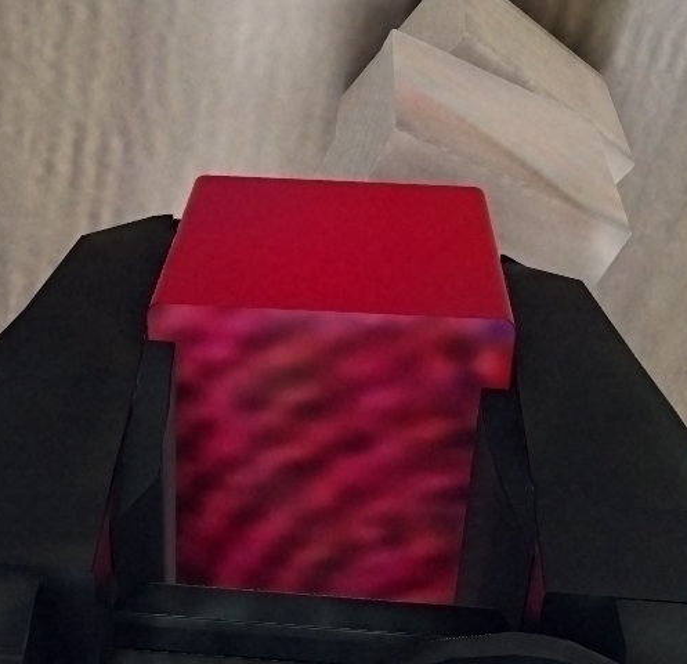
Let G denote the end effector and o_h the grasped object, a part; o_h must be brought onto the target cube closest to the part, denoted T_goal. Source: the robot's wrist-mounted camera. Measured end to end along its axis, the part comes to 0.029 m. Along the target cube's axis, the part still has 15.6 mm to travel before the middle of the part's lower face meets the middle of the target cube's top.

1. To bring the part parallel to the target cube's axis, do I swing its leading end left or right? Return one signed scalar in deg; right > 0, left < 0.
0.3
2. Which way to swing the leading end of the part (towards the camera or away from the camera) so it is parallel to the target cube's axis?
Towards
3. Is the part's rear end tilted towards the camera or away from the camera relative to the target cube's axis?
Towards
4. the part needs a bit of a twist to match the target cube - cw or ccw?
cw
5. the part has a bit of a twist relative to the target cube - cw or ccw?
ccw
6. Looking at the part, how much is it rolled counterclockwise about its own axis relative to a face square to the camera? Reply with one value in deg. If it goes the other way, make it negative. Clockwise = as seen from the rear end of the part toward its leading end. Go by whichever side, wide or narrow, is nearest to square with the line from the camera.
0.7
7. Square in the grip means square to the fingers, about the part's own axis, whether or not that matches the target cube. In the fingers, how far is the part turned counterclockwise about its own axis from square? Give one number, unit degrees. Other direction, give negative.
1.9
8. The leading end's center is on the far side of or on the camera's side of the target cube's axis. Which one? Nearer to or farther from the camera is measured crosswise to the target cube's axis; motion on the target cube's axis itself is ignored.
Camera's side
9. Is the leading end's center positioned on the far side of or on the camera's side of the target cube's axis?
Camera's side
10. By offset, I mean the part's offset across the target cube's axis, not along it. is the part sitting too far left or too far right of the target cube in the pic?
too far left
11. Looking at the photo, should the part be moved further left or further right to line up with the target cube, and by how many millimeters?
Further right, 13 mm
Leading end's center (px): (333, 312)
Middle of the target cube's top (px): (453, 284)
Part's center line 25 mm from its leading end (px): (326, 443)
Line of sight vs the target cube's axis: 31.9°
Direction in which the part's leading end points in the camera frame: [0.05, -0.46, 0.89]
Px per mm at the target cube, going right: 8.8
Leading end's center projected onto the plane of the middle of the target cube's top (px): (337, 236)
